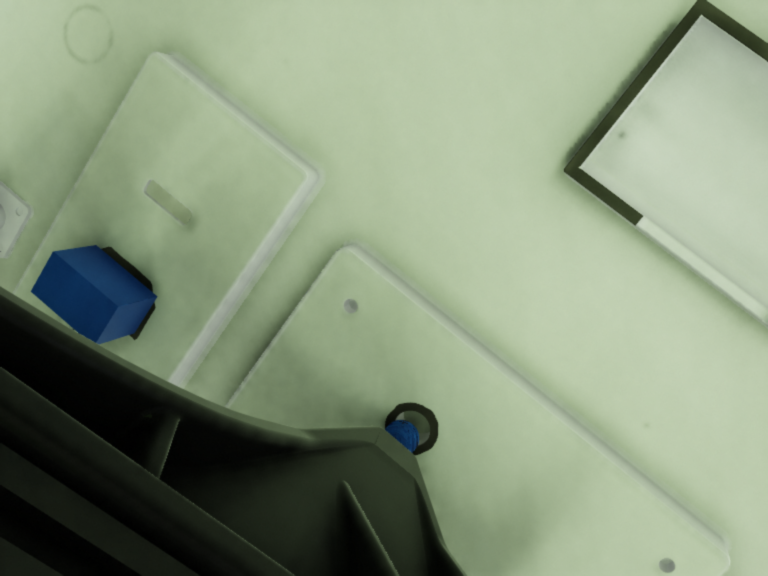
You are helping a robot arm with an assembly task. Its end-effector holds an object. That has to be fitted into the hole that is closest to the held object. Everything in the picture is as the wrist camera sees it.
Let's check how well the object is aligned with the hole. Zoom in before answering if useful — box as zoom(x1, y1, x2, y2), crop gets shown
zoom(350, 400, 450, 500)
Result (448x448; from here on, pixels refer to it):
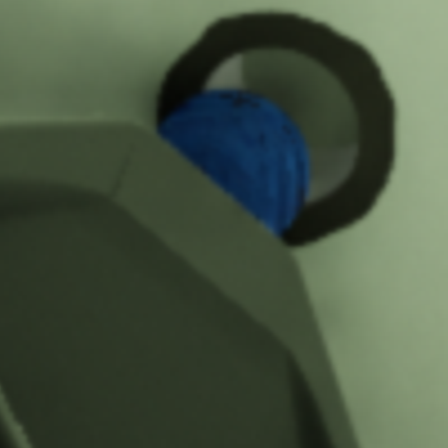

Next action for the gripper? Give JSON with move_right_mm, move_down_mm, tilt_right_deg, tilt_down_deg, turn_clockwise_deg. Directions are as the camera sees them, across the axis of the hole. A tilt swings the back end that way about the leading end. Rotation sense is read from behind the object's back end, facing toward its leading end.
{"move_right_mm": 2.0, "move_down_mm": -1.7, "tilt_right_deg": 1, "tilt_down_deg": 1, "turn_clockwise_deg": 0}

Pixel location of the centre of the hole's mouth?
(276, 129)

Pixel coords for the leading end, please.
(233, 163)

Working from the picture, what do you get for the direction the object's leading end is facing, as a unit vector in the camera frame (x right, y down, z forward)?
[0.29, -0.13, 0.95]

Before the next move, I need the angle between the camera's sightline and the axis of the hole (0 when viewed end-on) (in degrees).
23 degrees

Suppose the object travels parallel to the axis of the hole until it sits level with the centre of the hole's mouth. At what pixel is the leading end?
(238, 156)

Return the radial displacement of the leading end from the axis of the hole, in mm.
2.6 mm
